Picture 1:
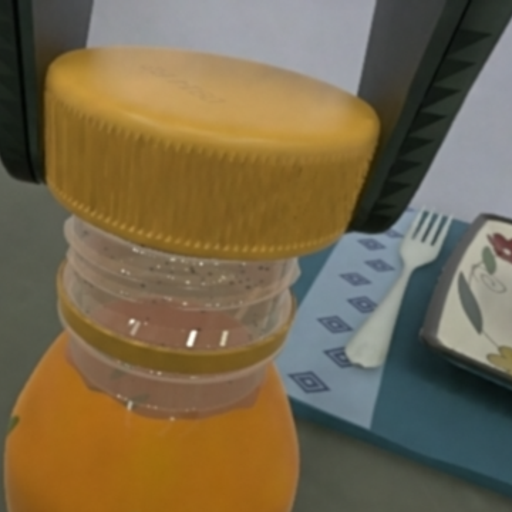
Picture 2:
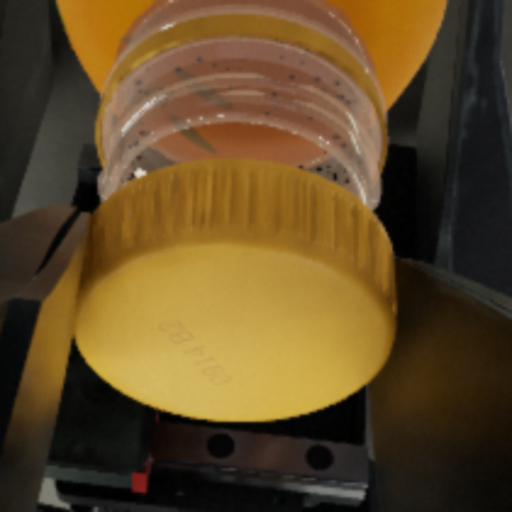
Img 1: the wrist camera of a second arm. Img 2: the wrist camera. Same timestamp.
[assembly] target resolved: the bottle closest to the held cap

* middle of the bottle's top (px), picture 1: (189, 209)
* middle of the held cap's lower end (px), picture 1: (198, 189)
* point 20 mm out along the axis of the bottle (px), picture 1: (214, 37)
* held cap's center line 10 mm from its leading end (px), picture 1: (213, 102)
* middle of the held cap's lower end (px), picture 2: (236, 267)
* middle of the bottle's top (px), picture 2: (237, 214)
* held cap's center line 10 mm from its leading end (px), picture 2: (233, 331)
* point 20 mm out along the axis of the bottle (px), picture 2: (230, 341)
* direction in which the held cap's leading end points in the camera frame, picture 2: [0.02, -0.79, 0.62]
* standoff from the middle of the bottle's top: 4.6 mm
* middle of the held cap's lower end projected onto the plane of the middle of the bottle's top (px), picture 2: (237, 241)
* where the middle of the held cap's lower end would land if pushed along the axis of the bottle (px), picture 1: (193, 223)
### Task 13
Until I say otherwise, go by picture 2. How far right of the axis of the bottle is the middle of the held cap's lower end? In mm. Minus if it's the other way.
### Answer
0.2
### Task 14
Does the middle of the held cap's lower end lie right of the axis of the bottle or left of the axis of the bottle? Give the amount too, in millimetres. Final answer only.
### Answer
0.2 mm right
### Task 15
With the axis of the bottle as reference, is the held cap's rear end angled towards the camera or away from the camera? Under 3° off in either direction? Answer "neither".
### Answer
neither
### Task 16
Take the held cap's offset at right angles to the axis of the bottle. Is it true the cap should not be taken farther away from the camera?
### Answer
Yes
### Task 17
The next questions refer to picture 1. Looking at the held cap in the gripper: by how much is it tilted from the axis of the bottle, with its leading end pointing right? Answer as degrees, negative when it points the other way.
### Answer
-1
